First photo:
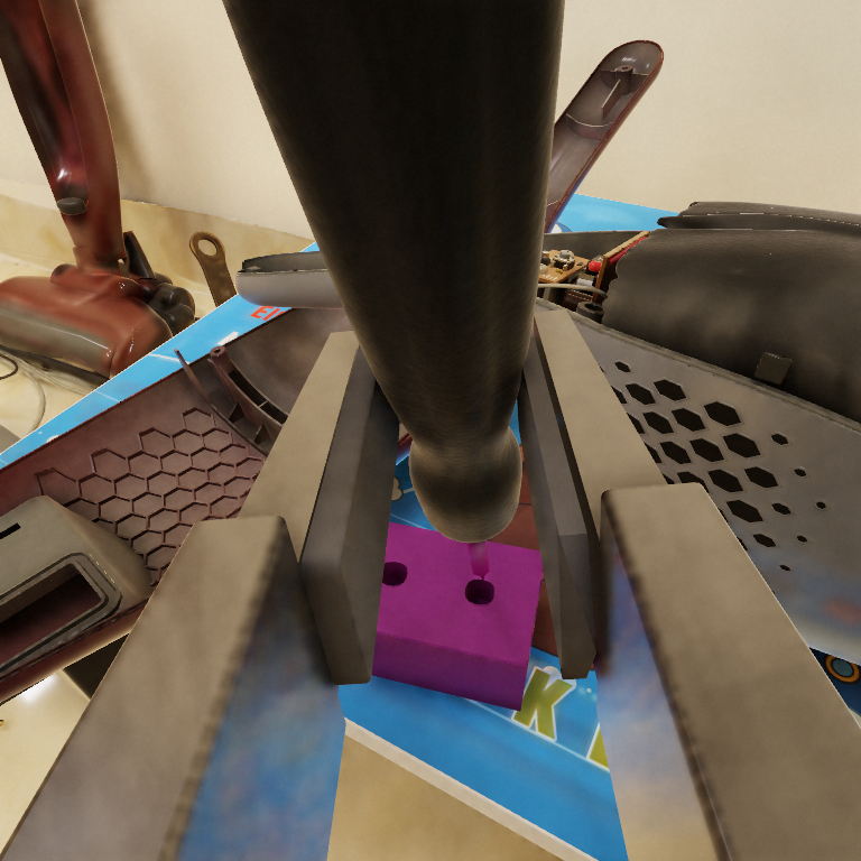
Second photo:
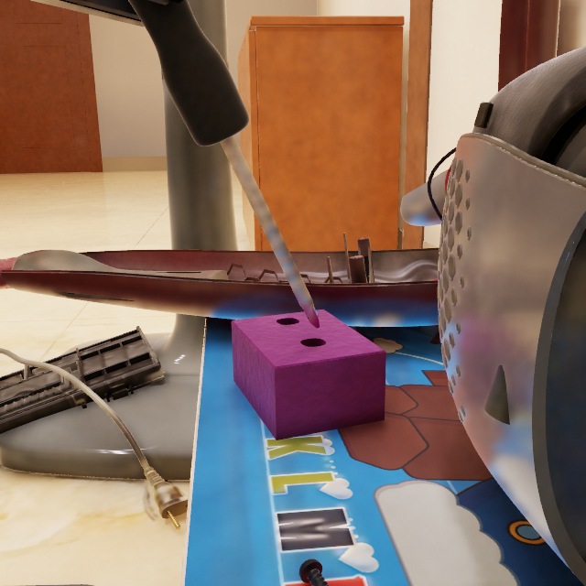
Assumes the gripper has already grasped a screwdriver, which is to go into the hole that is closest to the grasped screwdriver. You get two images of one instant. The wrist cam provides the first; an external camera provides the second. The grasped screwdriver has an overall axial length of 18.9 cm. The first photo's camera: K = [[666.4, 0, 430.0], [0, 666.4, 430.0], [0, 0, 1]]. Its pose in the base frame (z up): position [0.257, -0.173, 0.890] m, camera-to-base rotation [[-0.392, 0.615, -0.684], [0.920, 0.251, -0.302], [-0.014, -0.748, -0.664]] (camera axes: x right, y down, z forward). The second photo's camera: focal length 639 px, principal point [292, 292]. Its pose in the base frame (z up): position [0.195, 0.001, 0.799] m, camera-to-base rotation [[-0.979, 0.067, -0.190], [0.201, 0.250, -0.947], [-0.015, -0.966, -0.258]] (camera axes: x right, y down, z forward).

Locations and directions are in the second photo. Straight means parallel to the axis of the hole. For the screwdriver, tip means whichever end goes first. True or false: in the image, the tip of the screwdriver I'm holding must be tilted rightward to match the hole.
False

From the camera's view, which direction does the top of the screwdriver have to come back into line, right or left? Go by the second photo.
Right

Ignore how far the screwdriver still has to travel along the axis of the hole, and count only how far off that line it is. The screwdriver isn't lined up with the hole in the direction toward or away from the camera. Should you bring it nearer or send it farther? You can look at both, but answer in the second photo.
Nearer

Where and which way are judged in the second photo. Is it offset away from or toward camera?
Away

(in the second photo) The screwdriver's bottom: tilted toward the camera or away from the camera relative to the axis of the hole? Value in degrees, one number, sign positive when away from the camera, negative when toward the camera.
11

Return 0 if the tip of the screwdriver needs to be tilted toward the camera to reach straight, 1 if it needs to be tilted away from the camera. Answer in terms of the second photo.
0
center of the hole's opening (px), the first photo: [479, 591]
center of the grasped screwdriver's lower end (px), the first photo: [481, 575]
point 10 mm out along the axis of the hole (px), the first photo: [481, 571]
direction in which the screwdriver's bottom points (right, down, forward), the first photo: [0.10, 0.40, 0.91]
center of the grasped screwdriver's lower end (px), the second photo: [318, 327]
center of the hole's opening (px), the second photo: [313, 342]
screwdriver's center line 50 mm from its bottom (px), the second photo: [257, 202]
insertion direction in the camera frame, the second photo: [0.02, 0.97, 0.26]
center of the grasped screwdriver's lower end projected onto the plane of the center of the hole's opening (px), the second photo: [318, 341]
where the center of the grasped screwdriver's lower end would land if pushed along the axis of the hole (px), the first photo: [481, 586]

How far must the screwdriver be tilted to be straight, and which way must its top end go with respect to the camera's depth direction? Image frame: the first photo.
25 degrees, top end away from the camera
